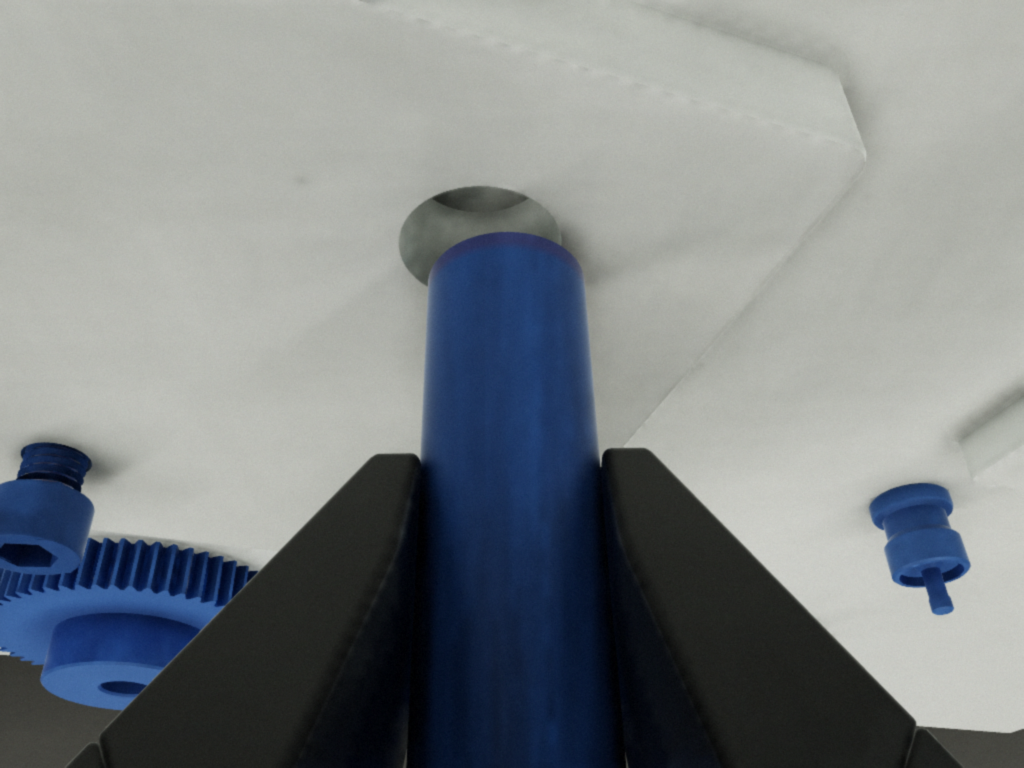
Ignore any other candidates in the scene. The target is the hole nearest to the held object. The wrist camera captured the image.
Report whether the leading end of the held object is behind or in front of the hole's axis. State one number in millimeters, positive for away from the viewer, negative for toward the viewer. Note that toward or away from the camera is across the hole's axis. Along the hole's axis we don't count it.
1.6
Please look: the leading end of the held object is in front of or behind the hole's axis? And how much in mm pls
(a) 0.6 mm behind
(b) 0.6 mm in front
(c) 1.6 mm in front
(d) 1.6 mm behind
d
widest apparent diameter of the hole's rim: 162 px
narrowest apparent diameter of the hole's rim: 110 px
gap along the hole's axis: 3.5 mm
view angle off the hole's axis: 47°
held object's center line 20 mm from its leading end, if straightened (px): (511, 449)
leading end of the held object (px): (506, 283)
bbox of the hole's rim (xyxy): [399, 188, 560, 299]
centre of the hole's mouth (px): (480, 247)
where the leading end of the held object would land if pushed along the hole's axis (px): (505, 257)
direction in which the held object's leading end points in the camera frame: [-0.02, -0.82, 0.57]
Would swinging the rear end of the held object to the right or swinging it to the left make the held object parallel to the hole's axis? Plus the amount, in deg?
0°
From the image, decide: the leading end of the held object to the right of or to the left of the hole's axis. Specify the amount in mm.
2.6 mm right
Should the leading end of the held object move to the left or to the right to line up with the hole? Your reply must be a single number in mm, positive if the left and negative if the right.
2.6
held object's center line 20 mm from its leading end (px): (510, 449)
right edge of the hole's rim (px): (561, 246)
